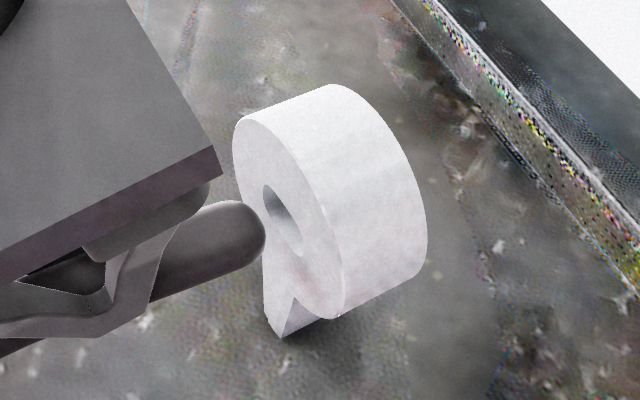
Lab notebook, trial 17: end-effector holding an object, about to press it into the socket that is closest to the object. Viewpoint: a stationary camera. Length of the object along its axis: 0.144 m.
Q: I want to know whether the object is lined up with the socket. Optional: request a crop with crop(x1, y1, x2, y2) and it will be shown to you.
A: crop(30, 40, 390, 400)
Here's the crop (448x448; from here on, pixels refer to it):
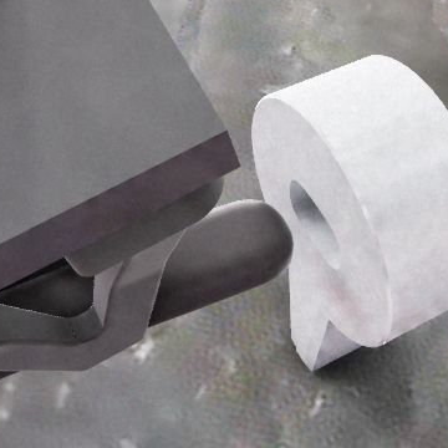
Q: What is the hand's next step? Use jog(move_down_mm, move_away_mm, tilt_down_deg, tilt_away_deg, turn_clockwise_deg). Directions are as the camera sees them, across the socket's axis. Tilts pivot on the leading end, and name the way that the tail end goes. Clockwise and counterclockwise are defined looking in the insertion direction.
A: jog(1.7, -2.3, 3, 1, 0)
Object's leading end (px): [286, 228]
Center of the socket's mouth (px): [314, 224]
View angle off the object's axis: 72.1°
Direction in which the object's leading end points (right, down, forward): [0.86, -0.32, 0.39]
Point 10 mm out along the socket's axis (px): [273, 242]
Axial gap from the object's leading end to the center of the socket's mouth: 5.4 mm
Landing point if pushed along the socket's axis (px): [308, 218]
